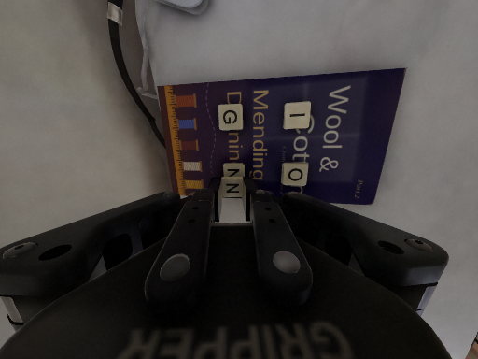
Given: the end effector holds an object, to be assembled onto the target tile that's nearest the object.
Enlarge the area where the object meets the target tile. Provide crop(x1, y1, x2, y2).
crop(190, 140, 290, 240)
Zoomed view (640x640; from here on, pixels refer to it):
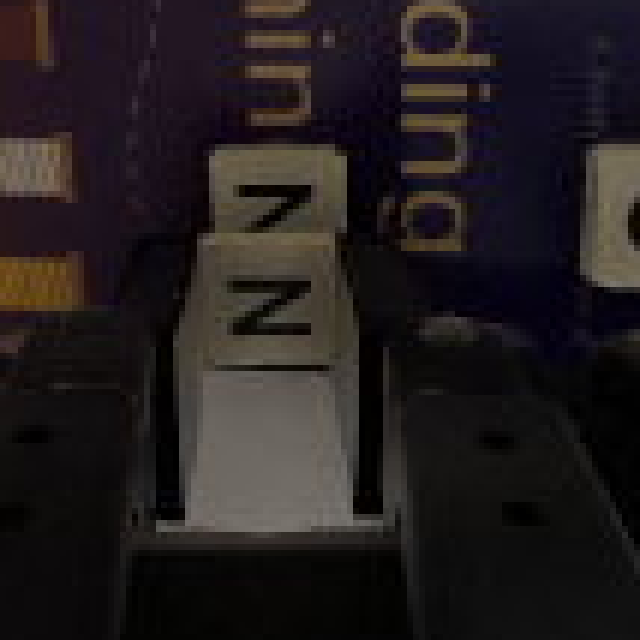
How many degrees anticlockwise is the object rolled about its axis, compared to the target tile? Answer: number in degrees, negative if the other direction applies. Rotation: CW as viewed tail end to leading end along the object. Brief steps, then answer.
Across its leading end, its midline runs from (201, 293) to (337, 292)
Matched to the target tile, that would run from (201, 296) to (337, 289)
So it's rolled about 3° clockwise
Answer: -3
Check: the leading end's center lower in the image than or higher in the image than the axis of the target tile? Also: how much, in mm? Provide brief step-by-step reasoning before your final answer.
Leading end at (269, 292), target tile at (276, 216)
Gap along the axis ≈ 5.4 mm
Pushed straight on, it lands at (277, 281)
Its miss has a component of 64.6 px toward the bottom of the picture
Scale that way ≈ 6.62 px/mm
Offset = 64.6 / 6.62 = 9.8 mm
Answer: 9.8 mm lower
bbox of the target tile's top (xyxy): [206, 149, 344, 282]
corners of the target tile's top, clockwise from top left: (206, 149), (341, 149), (344, 282), (214, 279)
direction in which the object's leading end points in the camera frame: [-0.05, -0.45, 0.89]
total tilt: 15°
